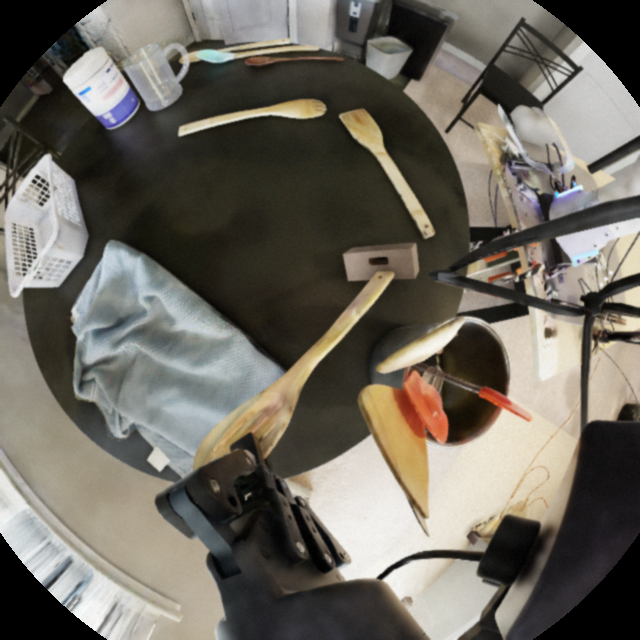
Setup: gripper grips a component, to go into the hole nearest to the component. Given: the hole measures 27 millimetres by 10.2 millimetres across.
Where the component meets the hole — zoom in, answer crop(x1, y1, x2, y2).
crop(330, 240, 430, 340)
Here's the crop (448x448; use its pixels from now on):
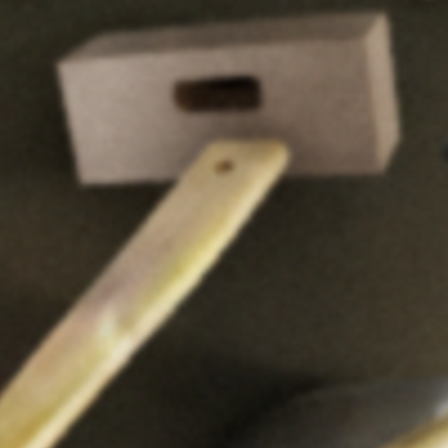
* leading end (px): x=252, y=149
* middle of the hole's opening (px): x=217, y=94
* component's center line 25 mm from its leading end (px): x=215, y=192
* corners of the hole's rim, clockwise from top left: x=170, y=81, x=259, y=74, x=264, y=109, x=175, y=114
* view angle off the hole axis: 23°
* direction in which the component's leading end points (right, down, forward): [0.57, -0.58, 0.58]

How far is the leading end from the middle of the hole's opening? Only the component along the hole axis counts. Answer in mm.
Can't tell exactly from this far: probably 0 to 30 mm. A closer look would help.
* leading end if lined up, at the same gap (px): x=212, y=98
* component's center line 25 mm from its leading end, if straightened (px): x=228, y=177
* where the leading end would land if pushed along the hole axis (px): x=256, y=145

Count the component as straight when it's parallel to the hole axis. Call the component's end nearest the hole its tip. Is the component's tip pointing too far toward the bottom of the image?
No

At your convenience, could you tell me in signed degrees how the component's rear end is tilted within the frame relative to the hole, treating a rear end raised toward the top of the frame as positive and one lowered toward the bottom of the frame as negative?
-12°

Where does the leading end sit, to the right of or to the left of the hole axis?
right

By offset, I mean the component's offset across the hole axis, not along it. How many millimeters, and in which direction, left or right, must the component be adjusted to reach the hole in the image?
13.0 mm, left

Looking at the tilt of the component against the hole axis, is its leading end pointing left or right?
right

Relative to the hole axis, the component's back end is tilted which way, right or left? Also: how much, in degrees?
8° left

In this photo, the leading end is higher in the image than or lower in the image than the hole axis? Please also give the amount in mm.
12.9 mm lower

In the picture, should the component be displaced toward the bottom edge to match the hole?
No
